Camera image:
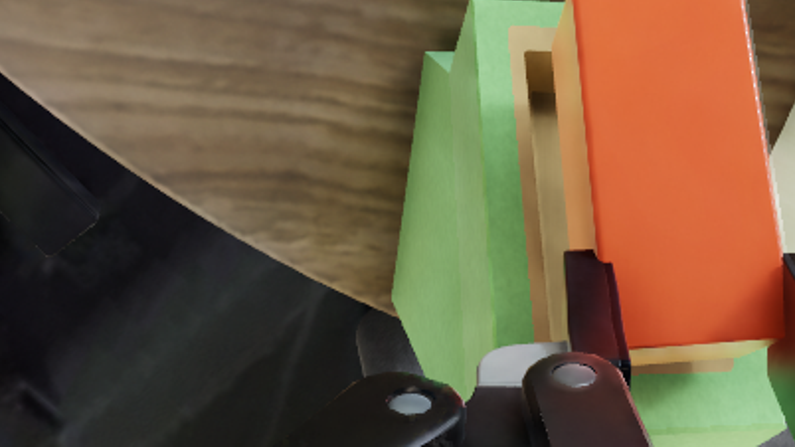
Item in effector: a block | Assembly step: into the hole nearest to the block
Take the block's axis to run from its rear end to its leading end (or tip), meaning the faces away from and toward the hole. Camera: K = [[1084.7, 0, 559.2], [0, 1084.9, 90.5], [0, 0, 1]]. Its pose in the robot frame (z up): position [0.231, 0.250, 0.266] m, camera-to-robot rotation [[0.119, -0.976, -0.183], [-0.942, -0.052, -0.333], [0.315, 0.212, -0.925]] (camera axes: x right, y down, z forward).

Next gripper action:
Swing the block's rear end 4° to the right and 11° toward the top of the picture, pivoting on its leading end. Shift the block 2.5 mm to the left and 5.9 mm toward the top of the picture. Then slide it straight in.
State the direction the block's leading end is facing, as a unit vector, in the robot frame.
[-0.51, -0.18, -0.84]
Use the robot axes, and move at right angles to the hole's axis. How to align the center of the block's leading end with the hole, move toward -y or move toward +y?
+y
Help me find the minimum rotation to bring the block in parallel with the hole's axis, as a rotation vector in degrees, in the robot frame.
[4, 10, -5]
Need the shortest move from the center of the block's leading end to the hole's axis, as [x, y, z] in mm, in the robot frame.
[4.5, 1.8, -4.3]
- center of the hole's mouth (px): (614, 187)
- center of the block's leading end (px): (643, 195)
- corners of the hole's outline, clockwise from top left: (523, 50), (666, 56), (714, 339), (551, 344)
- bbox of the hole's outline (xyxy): [523, 50, 714, 344]
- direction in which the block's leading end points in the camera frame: [-0.15, 0.33, 0.93]
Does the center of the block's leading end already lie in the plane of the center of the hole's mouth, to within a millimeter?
no
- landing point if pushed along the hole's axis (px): (627, 216)
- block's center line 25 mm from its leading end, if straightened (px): (688, 130)
